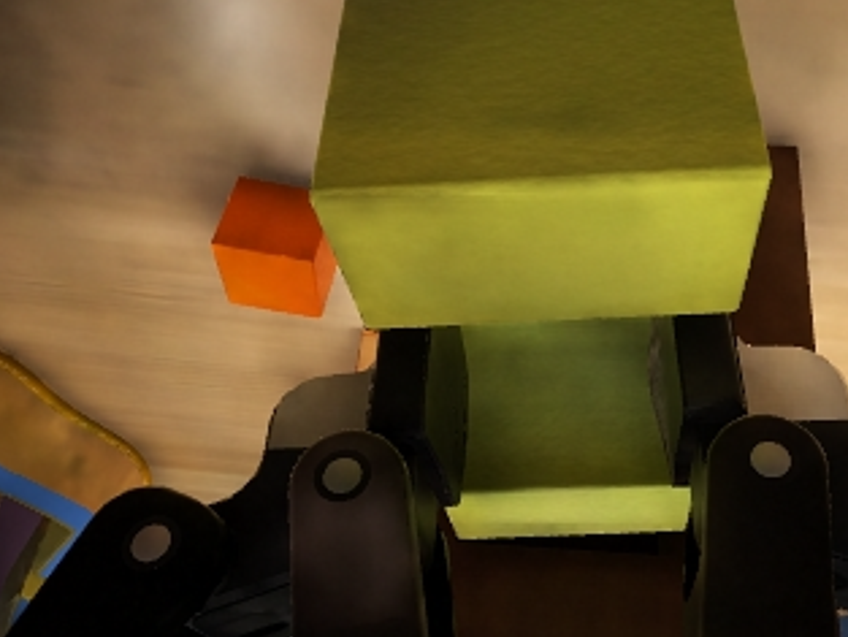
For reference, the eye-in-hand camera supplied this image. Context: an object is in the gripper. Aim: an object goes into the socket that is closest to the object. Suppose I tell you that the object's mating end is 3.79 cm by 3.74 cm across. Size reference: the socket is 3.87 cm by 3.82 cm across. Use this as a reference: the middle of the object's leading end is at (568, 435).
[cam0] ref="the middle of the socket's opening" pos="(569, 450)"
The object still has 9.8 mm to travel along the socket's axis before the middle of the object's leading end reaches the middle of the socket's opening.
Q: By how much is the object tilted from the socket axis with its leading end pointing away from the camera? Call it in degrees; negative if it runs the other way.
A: 0
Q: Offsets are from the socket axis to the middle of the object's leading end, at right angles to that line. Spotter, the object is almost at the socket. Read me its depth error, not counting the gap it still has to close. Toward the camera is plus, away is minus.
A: +2.1 mm
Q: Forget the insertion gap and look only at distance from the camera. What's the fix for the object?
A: Move it away from the camera.
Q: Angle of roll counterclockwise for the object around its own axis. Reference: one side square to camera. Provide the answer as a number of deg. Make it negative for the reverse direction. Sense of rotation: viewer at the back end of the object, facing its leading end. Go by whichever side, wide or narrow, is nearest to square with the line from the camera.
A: -3
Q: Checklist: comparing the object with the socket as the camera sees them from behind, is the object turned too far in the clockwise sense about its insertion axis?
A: No
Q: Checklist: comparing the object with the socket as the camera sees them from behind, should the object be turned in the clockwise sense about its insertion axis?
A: Yes
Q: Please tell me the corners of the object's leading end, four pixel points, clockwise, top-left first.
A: (466, 351), (665, 341), (686, 532), (457, 541)
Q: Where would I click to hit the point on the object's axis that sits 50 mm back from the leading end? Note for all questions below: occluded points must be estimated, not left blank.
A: (549, 233)
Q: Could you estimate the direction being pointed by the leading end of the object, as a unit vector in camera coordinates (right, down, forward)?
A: [0.06, 0.49, 0.87]
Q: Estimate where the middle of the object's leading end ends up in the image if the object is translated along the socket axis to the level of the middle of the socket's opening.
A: (569, 460)
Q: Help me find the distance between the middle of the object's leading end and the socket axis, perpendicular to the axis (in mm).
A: 2.1 mm
